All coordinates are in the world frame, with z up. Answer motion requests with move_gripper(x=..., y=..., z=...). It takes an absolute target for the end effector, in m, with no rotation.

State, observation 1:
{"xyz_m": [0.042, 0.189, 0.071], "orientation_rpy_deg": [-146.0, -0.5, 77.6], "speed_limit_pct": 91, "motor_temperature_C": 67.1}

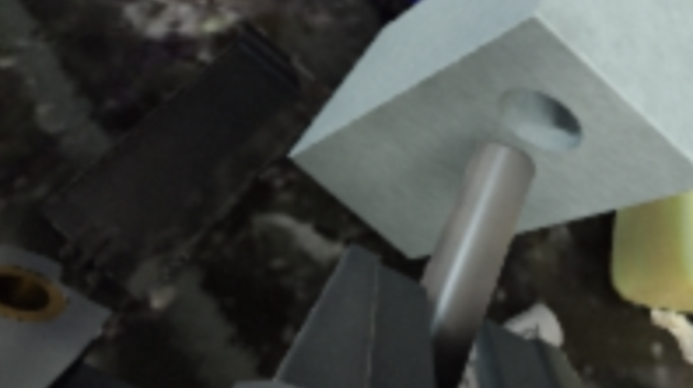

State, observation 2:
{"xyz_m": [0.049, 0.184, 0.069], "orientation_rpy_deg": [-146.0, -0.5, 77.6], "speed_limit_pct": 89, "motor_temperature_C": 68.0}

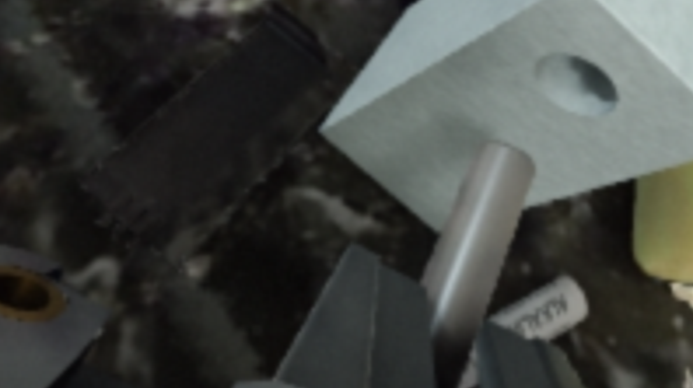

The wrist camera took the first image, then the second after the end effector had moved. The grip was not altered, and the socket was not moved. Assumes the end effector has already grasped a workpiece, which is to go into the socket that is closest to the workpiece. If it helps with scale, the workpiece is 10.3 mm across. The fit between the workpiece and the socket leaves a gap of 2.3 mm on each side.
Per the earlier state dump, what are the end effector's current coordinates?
[0.049, 0.184, 0.069]

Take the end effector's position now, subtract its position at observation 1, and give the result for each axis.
[0.007, -0.005, -0.002]

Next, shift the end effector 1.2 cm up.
move_gripper(x=0.049, y=0.184, z=0.081)
